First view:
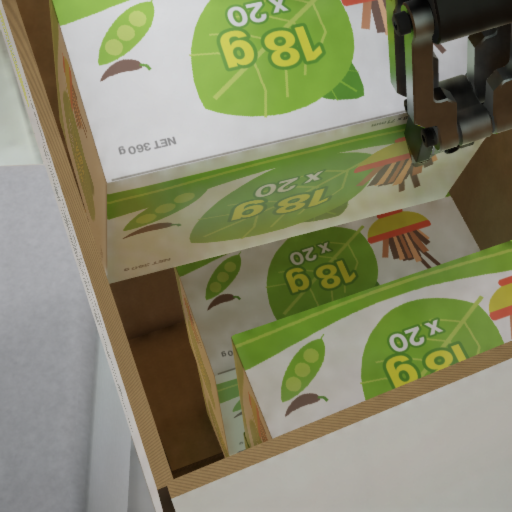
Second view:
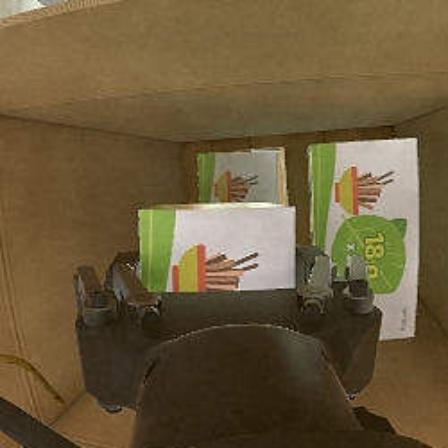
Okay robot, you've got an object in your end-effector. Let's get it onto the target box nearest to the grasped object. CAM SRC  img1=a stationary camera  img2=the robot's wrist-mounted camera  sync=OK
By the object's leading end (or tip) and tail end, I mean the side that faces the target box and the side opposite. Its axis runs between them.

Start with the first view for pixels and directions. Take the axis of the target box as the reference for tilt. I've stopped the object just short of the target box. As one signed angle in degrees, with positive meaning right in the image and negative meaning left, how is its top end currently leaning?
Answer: 10°
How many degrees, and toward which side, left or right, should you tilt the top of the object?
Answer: 10 degrees, left
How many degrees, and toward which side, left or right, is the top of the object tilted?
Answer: 10 degrees, right
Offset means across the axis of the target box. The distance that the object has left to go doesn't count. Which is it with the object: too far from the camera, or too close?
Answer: Too close to the camera, 8.7 mm.
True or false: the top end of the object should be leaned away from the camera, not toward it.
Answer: True
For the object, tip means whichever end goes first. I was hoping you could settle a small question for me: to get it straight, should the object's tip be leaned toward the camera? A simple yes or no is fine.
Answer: Yes
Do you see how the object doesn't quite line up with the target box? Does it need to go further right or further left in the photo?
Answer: It needs to go further right.
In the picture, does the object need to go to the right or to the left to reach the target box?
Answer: It needs to go to the right.
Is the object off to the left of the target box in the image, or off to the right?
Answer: It's off to the left.
